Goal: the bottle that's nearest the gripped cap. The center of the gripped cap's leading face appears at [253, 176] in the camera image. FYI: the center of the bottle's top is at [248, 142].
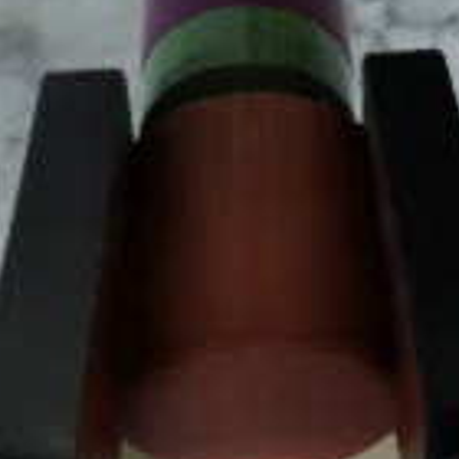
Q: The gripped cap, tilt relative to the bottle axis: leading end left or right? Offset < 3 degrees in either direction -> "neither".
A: neither

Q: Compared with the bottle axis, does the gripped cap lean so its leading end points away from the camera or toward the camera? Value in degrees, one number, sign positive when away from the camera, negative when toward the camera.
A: -4

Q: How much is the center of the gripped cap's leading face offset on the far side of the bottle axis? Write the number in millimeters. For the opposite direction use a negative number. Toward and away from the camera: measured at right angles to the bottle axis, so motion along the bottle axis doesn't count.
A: -0.2

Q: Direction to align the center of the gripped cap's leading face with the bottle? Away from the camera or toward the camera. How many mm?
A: 0.2 mm away

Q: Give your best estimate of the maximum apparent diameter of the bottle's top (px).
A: 219

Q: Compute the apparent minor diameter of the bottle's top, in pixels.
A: 149

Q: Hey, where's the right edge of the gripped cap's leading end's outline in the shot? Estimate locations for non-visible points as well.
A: [384, 170]

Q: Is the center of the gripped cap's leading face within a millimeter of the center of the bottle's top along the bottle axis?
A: No

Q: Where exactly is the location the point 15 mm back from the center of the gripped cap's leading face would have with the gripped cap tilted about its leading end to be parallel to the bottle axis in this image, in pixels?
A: [257, 324]

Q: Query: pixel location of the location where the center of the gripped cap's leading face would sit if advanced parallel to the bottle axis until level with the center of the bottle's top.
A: [252, 140]

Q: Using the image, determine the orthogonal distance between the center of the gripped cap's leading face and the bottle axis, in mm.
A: 0.4
